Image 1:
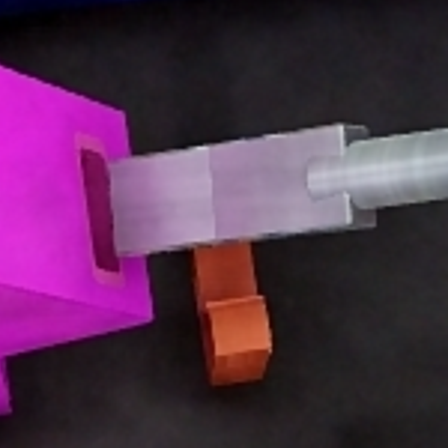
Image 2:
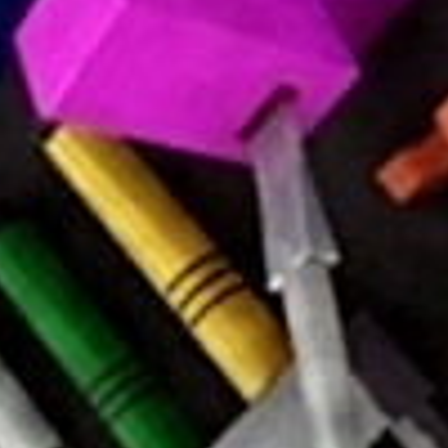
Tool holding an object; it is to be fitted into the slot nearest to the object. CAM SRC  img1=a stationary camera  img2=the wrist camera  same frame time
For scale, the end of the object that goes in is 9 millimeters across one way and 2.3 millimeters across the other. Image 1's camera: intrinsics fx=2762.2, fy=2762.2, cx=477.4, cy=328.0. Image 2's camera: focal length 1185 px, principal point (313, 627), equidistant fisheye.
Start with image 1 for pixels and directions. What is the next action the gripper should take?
Tilt the object's back end 5.3° toward the top of the picture and 8.0° further from the camera, pivoting on its leading end. Roll it 5.3° clockwise, as seen from its back end. Then push it straight in.
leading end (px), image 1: (114, 208)
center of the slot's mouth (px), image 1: (99, 210)
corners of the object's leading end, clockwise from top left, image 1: (104, 159), (116, 161), (124, 257), (112, 257)
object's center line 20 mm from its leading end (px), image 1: (301, 183)
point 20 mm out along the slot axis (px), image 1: (294, 161)
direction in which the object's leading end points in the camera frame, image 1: [-0.89, 0.09, 0.44]
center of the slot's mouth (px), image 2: (269, 114)
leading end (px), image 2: (270, 123)
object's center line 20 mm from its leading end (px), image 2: (295, 237)
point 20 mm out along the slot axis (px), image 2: (318, 219)
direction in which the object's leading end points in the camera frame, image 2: [-0.18, -0.94, 0.28]
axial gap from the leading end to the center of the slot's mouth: 2 mm
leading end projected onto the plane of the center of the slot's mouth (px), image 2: (266, 115)
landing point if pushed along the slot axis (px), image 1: (98, 212)
